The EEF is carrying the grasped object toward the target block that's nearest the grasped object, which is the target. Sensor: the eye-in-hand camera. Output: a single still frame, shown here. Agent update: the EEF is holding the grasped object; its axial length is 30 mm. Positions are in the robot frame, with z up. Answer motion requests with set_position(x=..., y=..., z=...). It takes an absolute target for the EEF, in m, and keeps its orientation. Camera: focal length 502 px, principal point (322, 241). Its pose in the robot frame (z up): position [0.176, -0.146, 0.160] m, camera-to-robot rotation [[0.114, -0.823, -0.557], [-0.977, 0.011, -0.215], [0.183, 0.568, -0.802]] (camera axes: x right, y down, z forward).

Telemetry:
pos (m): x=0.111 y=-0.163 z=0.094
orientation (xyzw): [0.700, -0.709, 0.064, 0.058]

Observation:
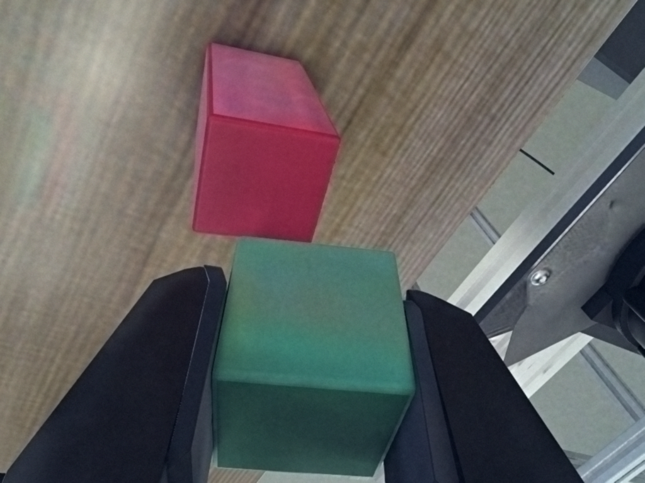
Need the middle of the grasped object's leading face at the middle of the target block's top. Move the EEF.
set_position(x=0.122, y=-0.156, z=0.071)
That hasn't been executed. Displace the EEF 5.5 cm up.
set_position(x=0.111, y=-0.163, z=0.149)
